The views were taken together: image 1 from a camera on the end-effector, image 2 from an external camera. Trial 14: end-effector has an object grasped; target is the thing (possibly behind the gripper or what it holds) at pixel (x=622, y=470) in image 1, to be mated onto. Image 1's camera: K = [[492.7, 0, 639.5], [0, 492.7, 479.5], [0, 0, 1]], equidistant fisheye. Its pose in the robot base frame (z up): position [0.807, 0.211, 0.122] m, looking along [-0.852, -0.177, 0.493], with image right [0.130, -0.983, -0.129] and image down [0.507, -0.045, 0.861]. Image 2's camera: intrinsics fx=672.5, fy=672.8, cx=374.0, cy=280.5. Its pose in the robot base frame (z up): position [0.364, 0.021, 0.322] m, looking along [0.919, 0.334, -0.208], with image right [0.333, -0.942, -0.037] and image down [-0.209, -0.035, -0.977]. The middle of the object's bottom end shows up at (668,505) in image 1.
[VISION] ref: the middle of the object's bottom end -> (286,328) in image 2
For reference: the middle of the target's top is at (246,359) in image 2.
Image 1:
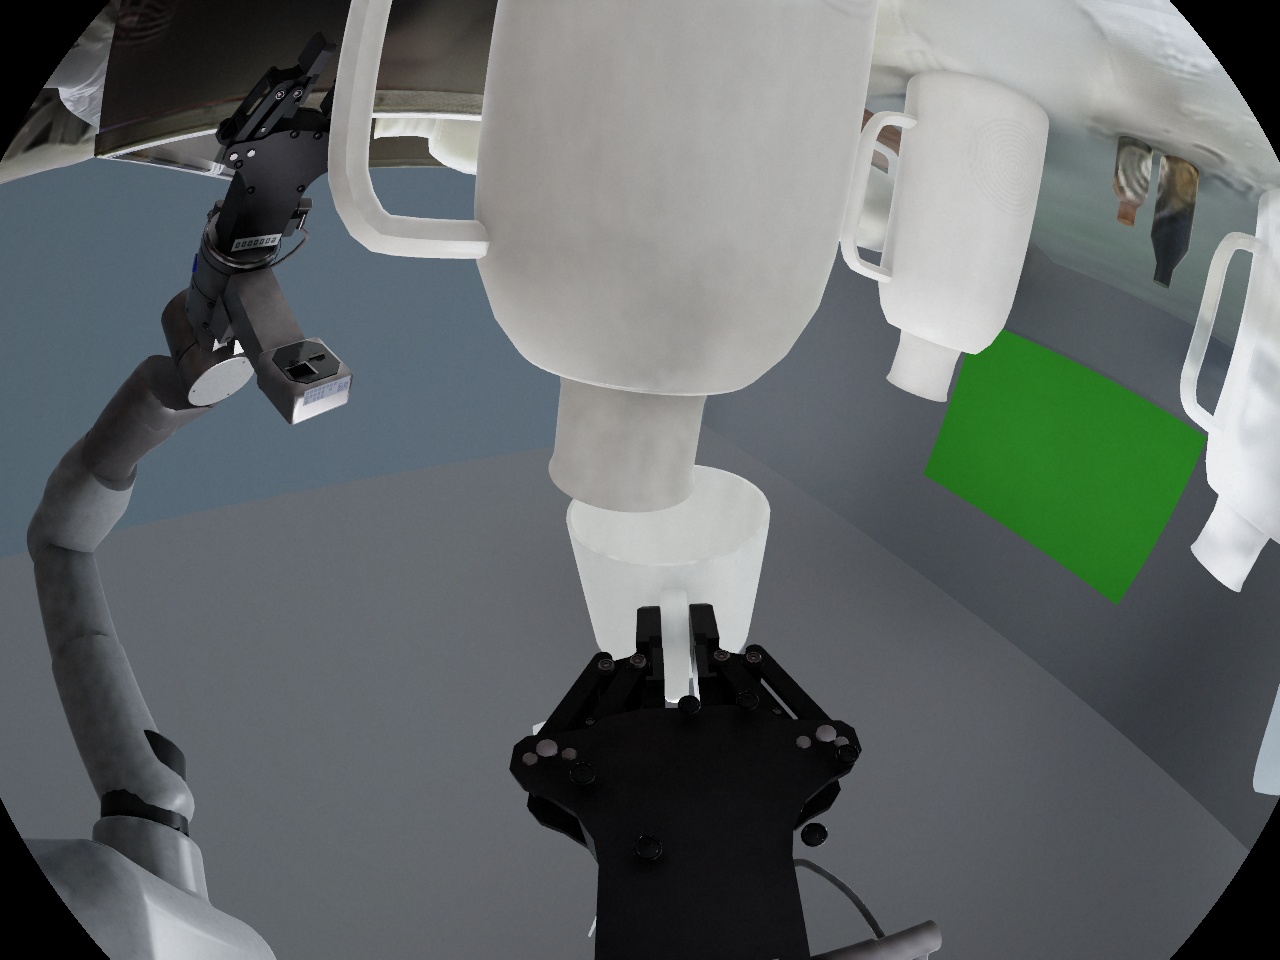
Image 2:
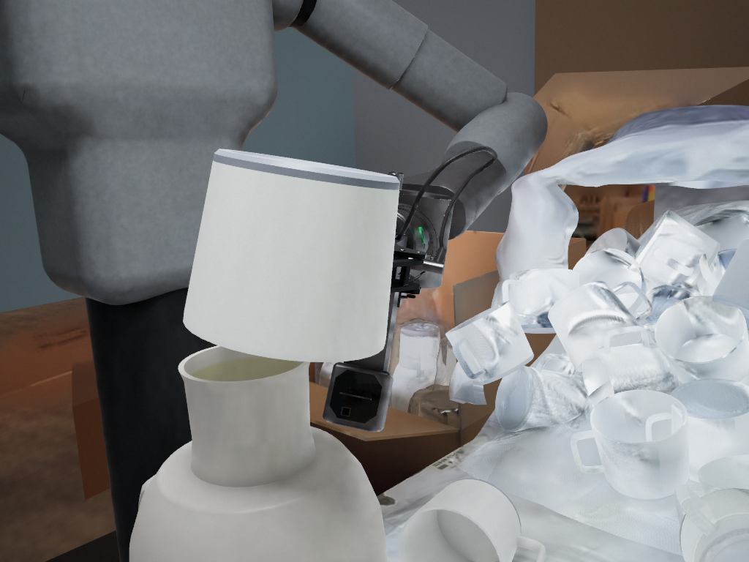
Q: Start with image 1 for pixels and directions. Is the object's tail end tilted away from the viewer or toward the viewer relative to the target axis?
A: Toward
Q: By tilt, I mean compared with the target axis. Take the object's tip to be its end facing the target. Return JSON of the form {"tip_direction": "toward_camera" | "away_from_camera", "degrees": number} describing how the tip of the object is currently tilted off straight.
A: {"tip_direction": "away_from_camera", "degrees": 3}
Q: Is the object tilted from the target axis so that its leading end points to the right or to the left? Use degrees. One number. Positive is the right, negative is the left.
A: -11
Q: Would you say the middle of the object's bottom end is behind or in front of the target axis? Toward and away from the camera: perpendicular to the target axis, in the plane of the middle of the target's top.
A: Behind
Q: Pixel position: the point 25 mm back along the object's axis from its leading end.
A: (669,551)
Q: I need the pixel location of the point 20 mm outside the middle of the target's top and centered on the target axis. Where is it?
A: (617,510)
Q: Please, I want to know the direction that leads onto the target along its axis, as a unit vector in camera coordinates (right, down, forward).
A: [0.13, -0.86, -0.49]
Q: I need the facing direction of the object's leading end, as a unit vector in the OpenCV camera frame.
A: [-0.06, -0.90, -0.44]
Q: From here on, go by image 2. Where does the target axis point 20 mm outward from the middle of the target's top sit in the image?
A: (242,318)
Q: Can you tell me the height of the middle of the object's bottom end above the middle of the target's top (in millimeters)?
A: 16.8
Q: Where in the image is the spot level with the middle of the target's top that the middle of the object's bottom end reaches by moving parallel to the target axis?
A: (288,363)
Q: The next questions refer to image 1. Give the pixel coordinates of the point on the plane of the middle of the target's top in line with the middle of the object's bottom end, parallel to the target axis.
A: (674,473)
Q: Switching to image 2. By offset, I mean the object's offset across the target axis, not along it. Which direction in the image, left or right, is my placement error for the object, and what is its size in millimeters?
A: Right, 19.4 mm
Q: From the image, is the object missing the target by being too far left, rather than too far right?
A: No
